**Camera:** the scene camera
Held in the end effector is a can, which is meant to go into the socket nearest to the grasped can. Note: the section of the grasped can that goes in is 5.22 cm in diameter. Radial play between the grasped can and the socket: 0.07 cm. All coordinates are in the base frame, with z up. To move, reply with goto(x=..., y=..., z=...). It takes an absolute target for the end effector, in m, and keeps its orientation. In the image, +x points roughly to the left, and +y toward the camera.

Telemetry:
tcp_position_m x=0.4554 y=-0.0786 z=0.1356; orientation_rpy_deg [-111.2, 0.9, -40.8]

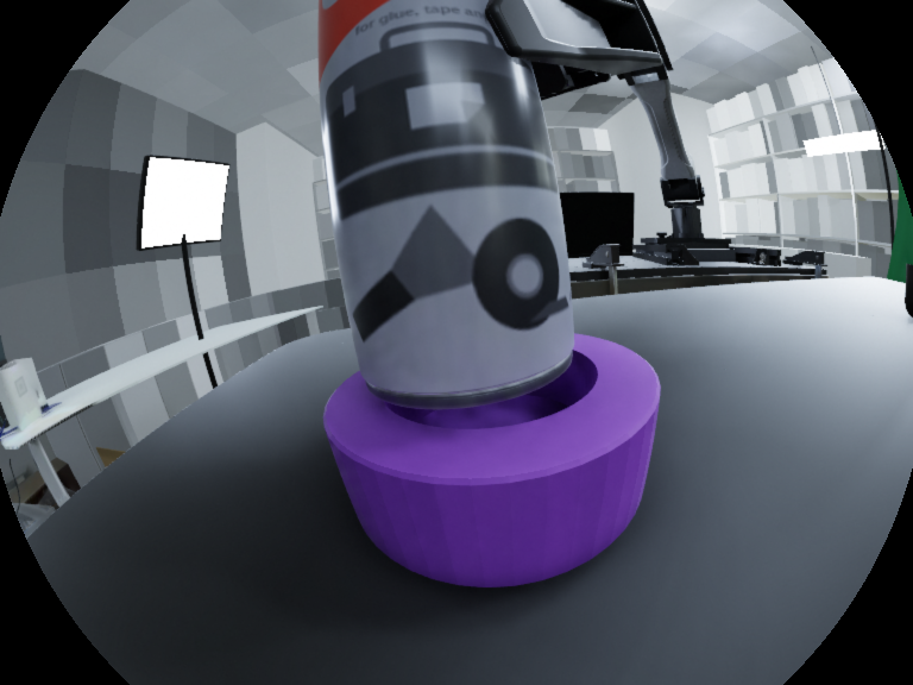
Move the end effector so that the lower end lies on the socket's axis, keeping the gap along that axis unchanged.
goto(x=0.4506, y=-0.0782, z=0.1356)
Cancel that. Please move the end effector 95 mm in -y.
goto(x=0.4554, y=-0.1736, z=0.1356)
